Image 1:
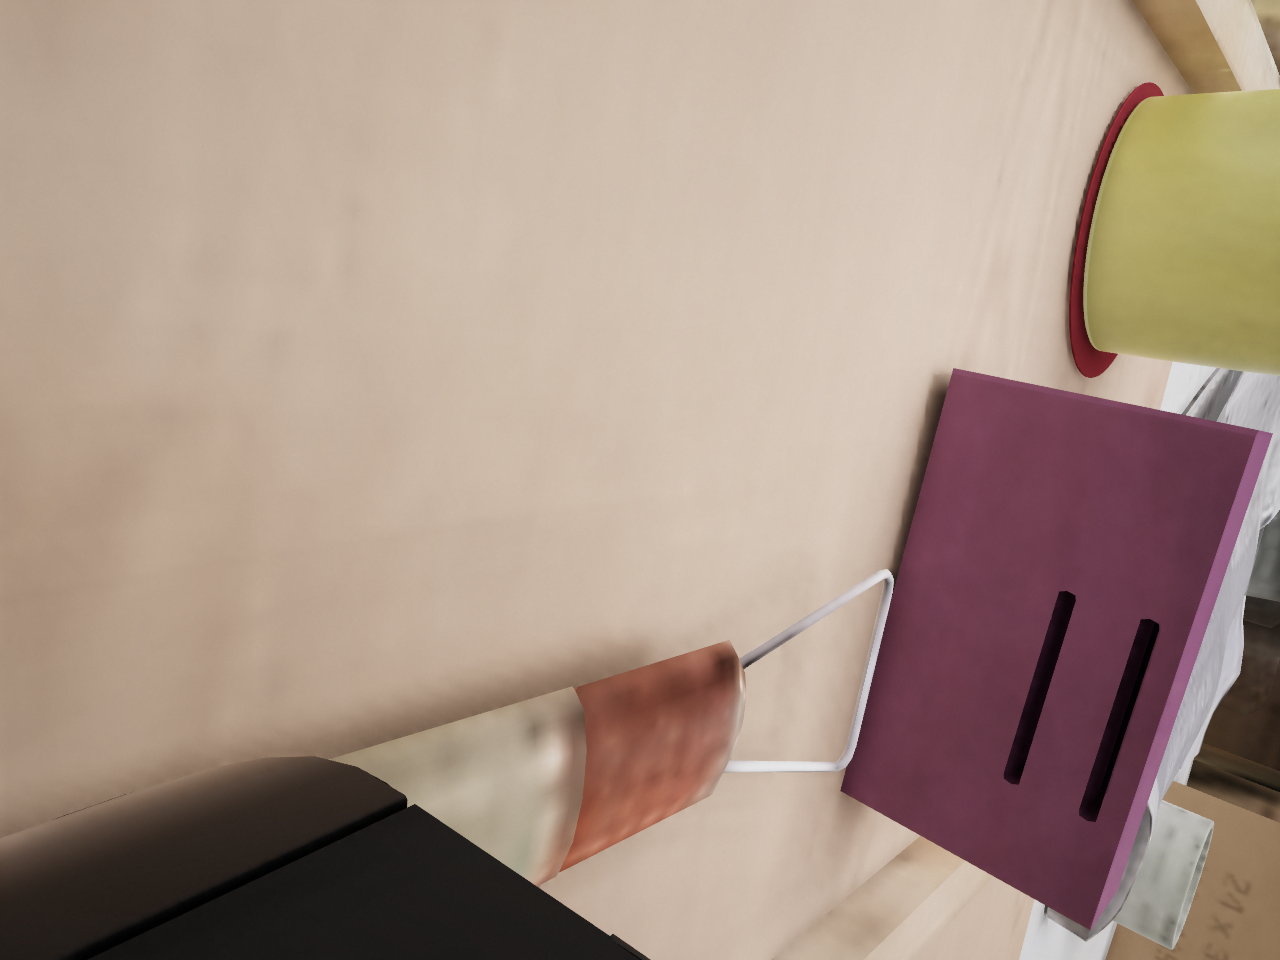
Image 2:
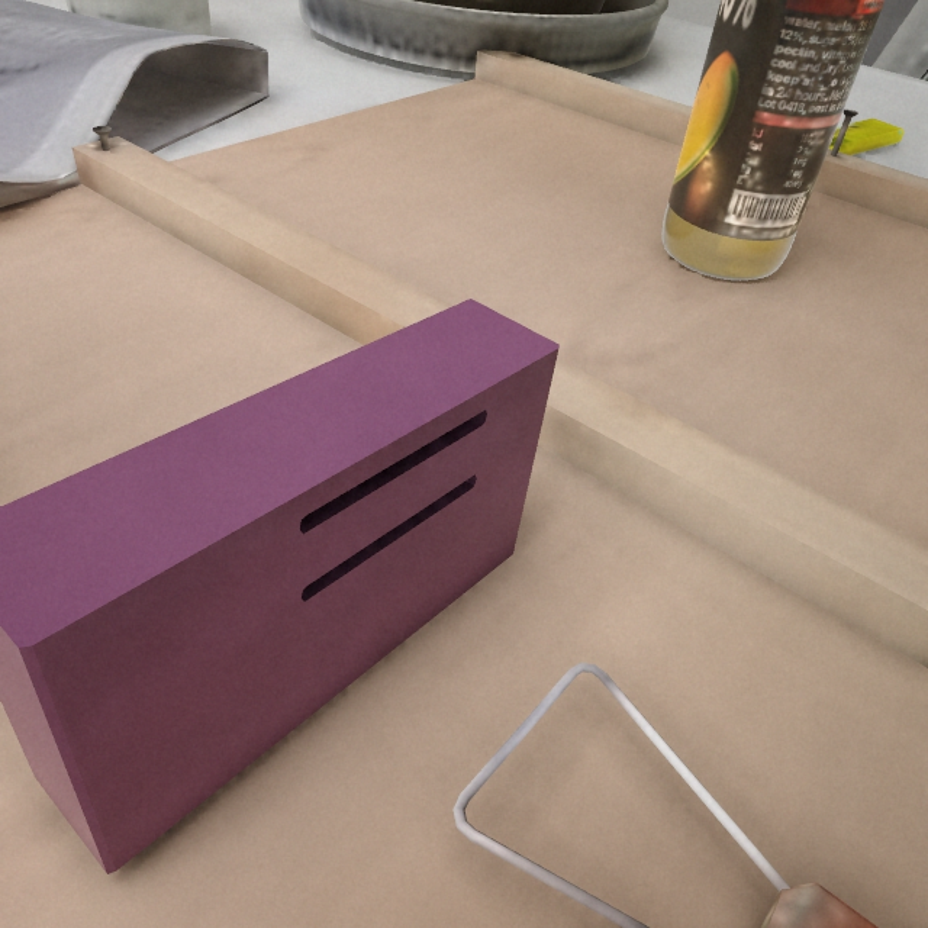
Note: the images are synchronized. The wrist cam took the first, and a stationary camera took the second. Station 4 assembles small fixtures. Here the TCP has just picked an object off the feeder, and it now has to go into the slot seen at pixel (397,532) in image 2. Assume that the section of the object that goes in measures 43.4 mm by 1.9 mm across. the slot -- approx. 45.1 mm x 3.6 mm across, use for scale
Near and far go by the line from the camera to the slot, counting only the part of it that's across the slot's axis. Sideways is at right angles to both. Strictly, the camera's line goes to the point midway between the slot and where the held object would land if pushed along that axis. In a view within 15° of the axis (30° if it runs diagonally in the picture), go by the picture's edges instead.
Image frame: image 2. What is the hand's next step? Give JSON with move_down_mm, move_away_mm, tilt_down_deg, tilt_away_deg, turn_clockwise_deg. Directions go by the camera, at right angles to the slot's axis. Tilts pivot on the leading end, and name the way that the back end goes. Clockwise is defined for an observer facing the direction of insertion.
{"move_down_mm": -14.2, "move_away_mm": -18.6, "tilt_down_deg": 2, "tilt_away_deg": -3, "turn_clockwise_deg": 1}
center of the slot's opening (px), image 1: (1038, 689)
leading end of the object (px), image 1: (871, 667)
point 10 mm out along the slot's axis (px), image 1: (1023, 698)
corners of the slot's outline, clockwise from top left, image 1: (1059, 588), (1077, 594), (1018, 787), (1001, 779)
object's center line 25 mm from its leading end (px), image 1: (805, 696)
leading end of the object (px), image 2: (517, 727)
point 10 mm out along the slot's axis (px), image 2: (436, 562)
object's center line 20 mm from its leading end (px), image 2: (611, 799)
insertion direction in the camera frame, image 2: [-0.75, -0.49, 0.45]
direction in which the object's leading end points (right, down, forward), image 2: [-0.77, -0.48, 0.41]
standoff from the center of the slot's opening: 34.5 mm
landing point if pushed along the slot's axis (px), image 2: (385, 618)
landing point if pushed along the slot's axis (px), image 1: (938, 641)
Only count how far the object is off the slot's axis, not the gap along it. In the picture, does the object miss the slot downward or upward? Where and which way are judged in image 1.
It misses upward in the picture.
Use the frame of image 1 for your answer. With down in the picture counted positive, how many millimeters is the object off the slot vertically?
-18.3 mm
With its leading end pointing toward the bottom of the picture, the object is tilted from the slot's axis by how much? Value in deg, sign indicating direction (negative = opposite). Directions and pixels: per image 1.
-1
